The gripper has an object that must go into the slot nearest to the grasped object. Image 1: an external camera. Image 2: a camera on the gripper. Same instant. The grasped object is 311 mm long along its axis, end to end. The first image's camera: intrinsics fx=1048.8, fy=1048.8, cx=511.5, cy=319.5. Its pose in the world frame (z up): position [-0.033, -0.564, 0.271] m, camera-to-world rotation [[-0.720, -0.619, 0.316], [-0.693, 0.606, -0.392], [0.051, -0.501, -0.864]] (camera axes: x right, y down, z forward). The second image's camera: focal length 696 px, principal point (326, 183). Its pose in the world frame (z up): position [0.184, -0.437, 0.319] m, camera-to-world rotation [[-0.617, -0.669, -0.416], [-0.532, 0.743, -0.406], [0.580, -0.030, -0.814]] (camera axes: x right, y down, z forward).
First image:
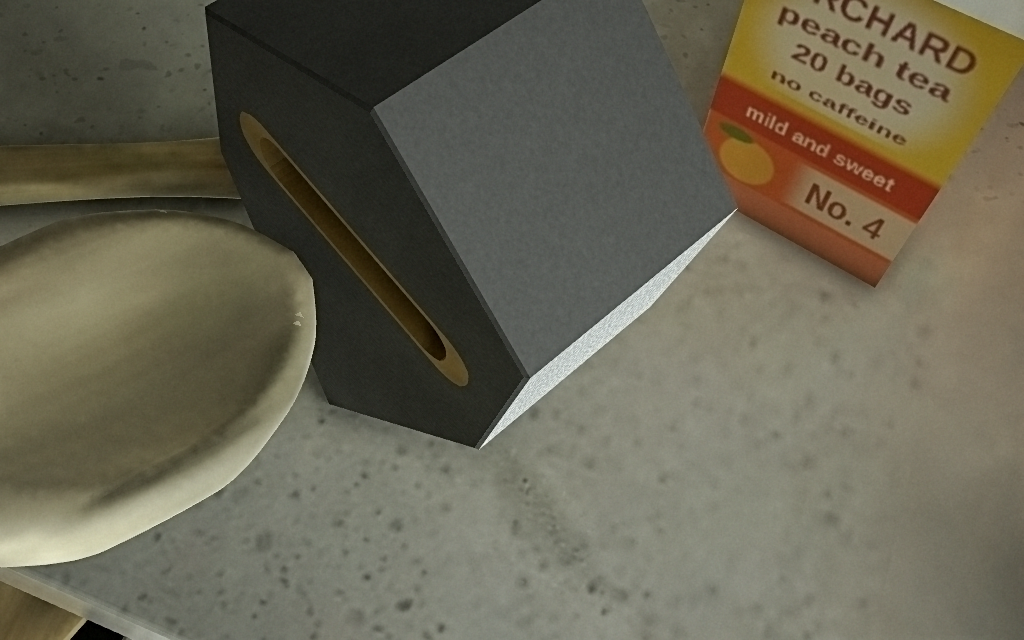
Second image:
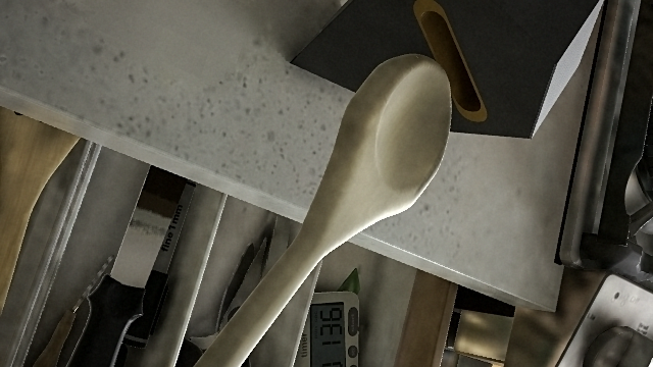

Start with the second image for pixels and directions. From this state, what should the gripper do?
Tilt the object's rear end 9 degrees farther from the camera, pivoting on its leading end. Move the object 2 mm farther from the camera. Then guide it straight in.
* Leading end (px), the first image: (303, 269)
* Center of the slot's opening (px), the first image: (350, 248)
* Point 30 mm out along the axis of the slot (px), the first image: (218, 340)
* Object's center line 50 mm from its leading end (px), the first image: (39, 402)
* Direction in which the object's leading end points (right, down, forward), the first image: [0.76, -0.45, 0.47]
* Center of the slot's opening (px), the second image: (451, 63)
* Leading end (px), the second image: (442, 76)
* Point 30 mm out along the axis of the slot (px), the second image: (416, 109)
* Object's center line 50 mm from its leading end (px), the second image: (387, 148)
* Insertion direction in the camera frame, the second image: [0.56, -0.71, 0.43]
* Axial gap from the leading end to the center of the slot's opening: 10 mm
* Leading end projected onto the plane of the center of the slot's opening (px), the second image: (453, 61)
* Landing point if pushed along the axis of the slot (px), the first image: (346, 239)
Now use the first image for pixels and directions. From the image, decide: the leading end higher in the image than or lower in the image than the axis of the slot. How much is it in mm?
Higher, 2 mm
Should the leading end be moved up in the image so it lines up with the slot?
No
